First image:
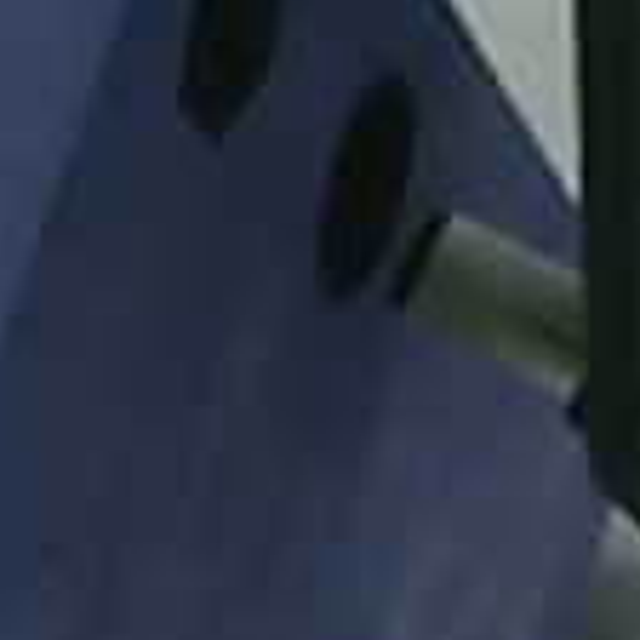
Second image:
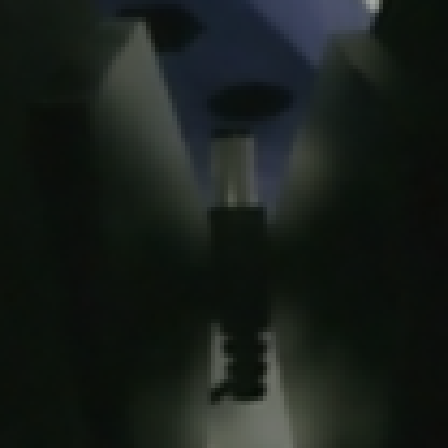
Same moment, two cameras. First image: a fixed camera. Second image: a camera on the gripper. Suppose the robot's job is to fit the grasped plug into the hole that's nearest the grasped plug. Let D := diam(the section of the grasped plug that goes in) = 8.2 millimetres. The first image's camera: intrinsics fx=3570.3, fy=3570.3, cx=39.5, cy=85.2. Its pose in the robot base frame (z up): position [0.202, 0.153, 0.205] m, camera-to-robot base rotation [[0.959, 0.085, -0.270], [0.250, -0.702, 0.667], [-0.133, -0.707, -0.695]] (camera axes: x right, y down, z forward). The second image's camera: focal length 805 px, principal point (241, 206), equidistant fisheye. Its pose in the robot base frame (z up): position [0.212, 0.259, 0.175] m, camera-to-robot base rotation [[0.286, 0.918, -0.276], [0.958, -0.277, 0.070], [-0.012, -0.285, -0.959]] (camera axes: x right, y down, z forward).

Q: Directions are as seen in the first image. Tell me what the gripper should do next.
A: Swing the grasped plug's rear end 12 degrees toward the top of the picture and 14 degrees nearer to the camera, pivoting on its leading end. Shift the grasped plug 3 mm toward the top of the picture and 1 mm further from the camera. Then guide it straight in.
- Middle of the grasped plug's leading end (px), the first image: (411, 253)
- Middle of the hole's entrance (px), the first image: (367, 187)
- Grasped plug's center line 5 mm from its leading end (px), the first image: (503, 300)
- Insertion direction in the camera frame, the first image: [-0.88, -0.24, 0.41]
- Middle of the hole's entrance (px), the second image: (250, 102)
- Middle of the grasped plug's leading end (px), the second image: (231, 130)
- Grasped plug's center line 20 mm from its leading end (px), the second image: (240, 281)
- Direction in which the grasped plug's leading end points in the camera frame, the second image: [-0.06, -1.00, -0.02]
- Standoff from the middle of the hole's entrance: 3 mm
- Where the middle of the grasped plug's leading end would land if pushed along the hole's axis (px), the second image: (229, 106)
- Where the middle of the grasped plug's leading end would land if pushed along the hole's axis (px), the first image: (345, 235)

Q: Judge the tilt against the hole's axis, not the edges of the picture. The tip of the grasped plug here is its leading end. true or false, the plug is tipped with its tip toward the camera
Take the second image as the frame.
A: true
